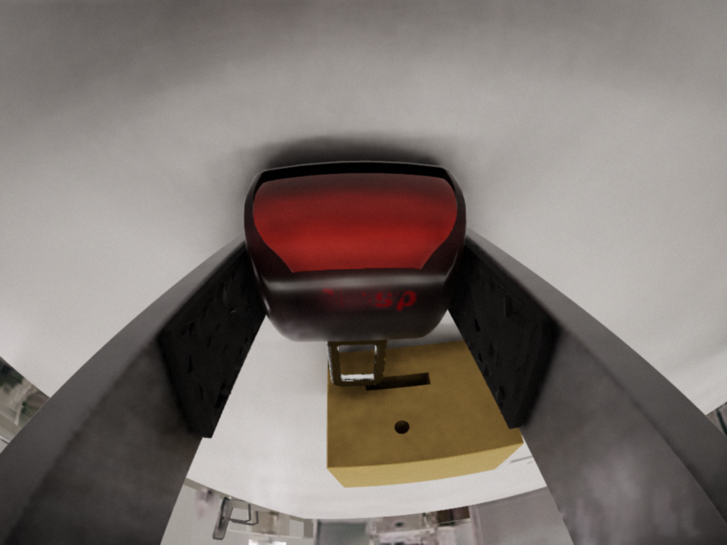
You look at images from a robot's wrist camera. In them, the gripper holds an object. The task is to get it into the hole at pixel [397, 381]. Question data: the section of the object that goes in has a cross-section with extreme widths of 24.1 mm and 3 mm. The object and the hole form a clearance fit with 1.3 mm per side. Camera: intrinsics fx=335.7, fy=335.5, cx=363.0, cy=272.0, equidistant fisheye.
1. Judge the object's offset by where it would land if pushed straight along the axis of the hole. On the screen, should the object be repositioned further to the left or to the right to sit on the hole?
It should be repositioned further to the right.

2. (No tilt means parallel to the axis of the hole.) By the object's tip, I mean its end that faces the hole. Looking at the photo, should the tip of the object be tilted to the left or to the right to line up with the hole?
To the right.

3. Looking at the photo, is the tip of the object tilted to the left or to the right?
To the left.

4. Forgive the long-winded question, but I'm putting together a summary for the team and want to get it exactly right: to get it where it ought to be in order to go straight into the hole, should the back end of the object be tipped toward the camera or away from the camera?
Toward
